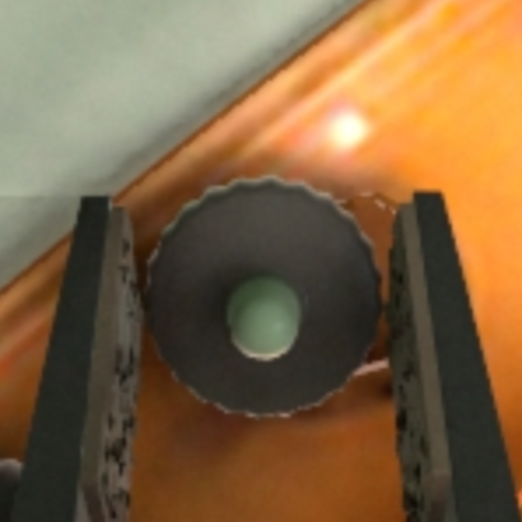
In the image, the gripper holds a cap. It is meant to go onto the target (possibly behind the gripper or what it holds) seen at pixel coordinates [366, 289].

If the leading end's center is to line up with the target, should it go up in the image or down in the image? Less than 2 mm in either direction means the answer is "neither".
neither
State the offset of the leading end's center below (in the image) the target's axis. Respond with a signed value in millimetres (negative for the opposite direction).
-0.1
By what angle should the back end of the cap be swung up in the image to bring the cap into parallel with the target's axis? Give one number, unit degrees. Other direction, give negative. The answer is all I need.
7.0
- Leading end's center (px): (263, 291)
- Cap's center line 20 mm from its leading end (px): (263, 322)
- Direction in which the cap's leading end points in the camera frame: [-0.02, -0.19, 0.98]
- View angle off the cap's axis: 12.0°
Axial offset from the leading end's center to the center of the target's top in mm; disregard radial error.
Unclear when looking along the axis: roughly 0 to 12 mm. A side view would help.
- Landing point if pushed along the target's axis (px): (263, 289)
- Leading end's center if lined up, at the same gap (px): (368, 291)
